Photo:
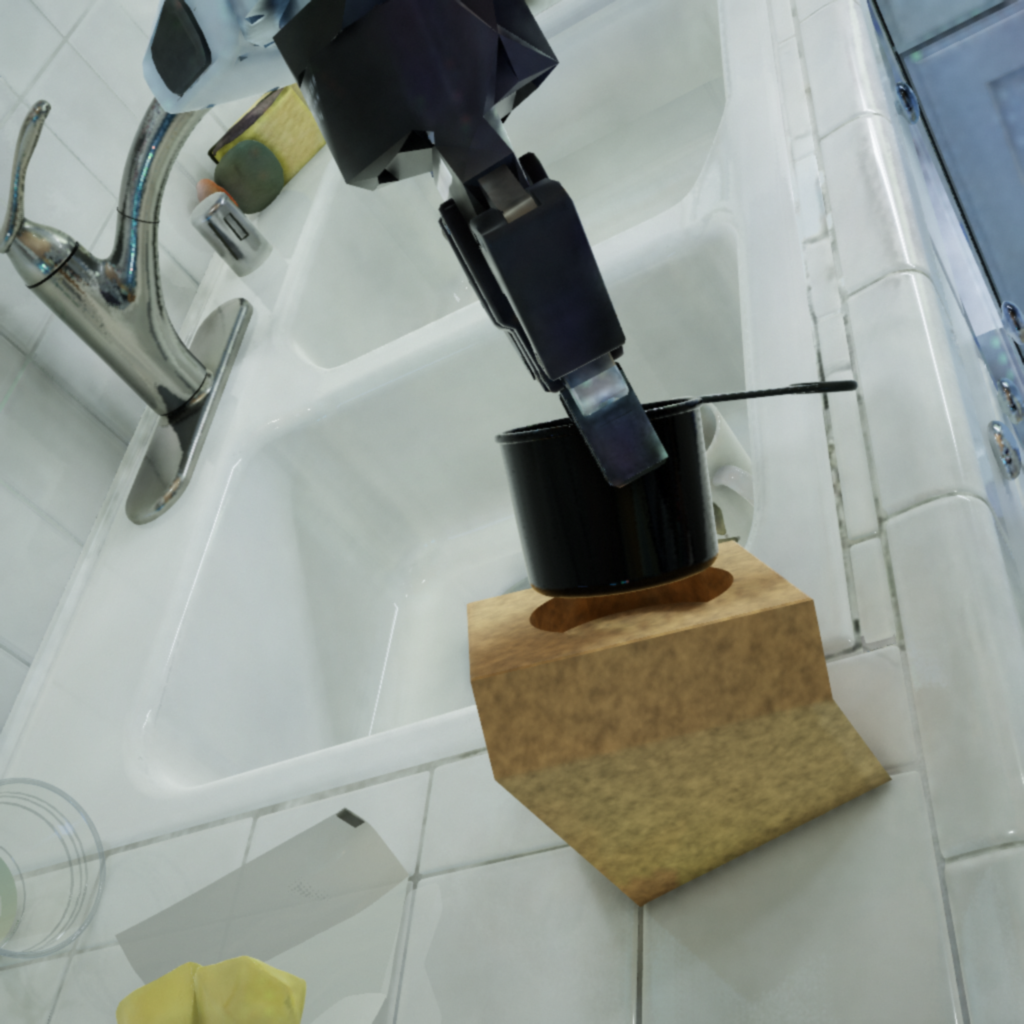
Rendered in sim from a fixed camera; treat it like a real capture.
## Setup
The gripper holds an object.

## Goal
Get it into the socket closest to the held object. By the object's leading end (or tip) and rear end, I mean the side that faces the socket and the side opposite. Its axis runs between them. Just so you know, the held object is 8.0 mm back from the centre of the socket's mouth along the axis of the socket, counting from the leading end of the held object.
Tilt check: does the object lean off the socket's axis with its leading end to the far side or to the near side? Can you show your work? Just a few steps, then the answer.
If it were straight, the object would be seen about 77° from end-on
It's seen about 80° from end-on
Its rear end leans 80 - 77 = 3° to the far side, so its leading end points to the near side
Answer: near side
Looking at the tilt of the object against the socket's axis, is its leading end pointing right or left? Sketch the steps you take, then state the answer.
Leading end at (625, 577)
30 mm back along its center line: (611, 498)
If it were straight, that would be at (608, 499)
The difference has a component of 3.5 px right
At about 2.73 px/mm, that's 3.5 / 2.73 = 1.3 mm
Its rear end leans asin(1.3 / 30) = 2° that way, so its leading end points left
Answer: left
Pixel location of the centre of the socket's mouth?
(630, 597)
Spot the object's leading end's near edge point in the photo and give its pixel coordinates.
(629, 594)
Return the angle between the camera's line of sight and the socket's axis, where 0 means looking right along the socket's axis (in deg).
76°
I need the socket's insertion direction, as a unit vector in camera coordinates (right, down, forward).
[0.23, 0.96, 0.16]
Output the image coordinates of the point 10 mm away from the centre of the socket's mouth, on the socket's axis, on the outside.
(624, 571)
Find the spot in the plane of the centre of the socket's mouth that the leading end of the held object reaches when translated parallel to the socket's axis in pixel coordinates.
(629, 597)
